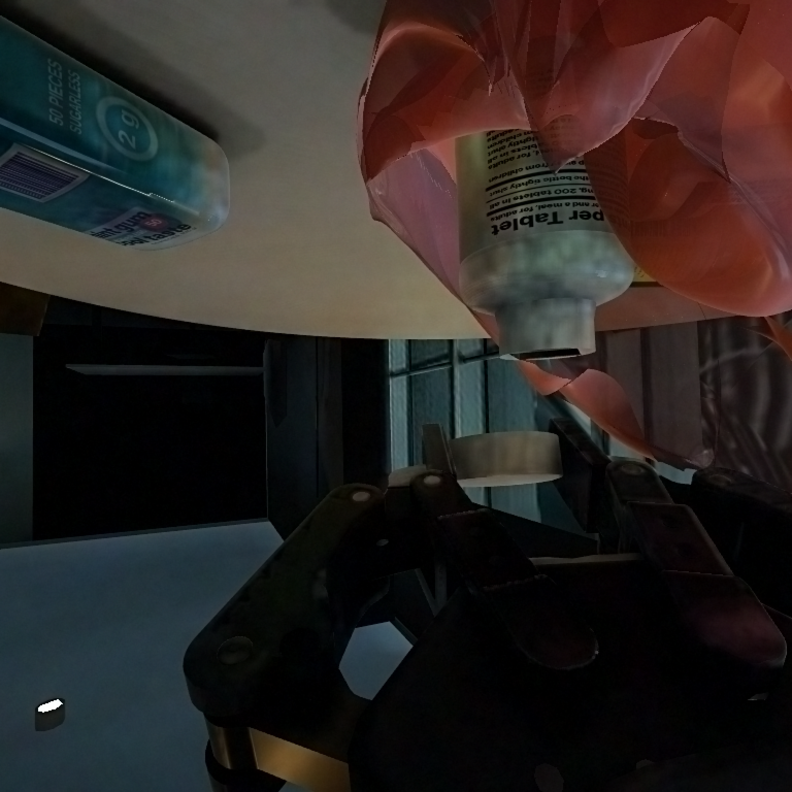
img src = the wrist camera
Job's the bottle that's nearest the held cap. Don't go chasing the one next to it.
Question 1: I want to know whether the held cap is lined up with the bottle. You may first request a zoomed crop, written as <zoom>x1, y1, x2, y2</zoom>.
<zoom>360, 240, 660, 540</zoom>
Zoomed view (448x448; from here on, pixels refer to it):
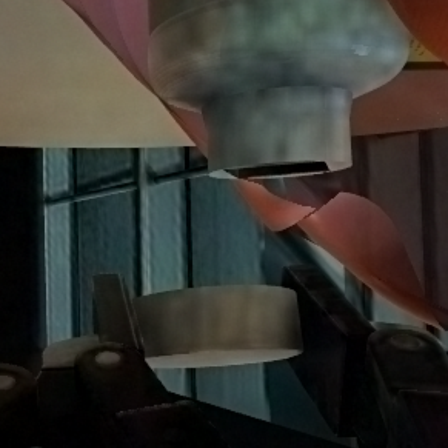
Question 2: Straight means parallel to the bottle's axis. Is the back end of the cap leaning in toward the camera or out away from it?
toward
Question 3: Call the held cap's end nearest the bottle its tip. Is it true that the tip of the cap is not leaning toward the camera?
Yes
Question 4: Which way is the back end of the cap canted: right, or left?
It's canted right.
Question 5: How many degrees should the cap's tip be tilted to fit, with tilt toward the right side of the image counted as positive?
4°
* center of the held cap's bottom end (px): (205, 302)
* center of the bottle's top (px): (278, 170)
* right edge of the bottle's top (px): (352, 165)
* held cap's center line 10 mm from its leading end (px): (210, 347)
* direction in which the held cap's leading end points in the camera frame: [-0.05, -0.96, 0.27]
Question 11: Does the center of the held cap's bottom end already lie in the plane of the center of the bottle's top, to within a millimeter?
no
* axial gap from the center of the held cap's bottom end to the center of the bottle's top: 29.0 mm
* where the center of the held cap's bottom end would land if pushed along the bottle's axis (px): (199, 174)
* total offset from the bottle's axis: 17.5 mm
